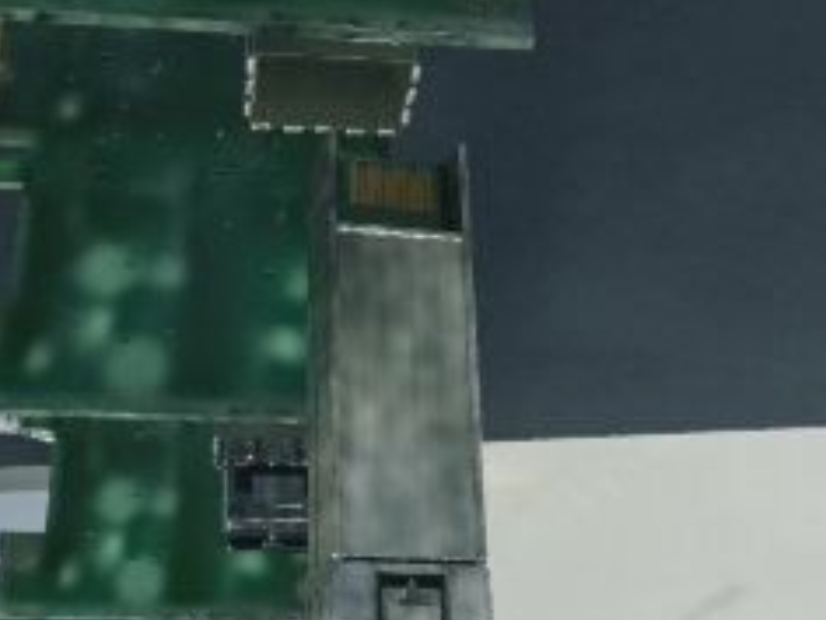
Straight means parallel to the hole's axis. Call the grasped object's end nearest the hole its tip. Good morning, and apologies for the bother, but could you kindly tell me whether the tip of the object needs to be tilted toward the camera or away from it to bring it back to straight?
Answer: Away

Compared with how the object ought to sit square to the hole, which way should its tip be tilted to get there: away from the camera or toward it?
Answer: Away from the camera

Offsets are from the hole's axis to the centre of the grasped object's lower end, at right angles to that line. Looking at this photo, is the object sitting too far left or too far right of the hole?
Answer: It's sitting too far right.

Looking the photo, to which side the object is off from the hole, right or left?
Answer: Right

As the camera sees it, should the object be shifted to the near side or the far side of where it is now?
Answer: the near side

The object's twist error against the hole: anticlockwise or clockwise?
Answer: The twist error is clockwise.

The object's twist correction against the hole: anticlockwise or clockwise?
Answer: The twist correction is anticlockwise.

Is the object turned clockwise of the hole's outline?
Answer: Yes.
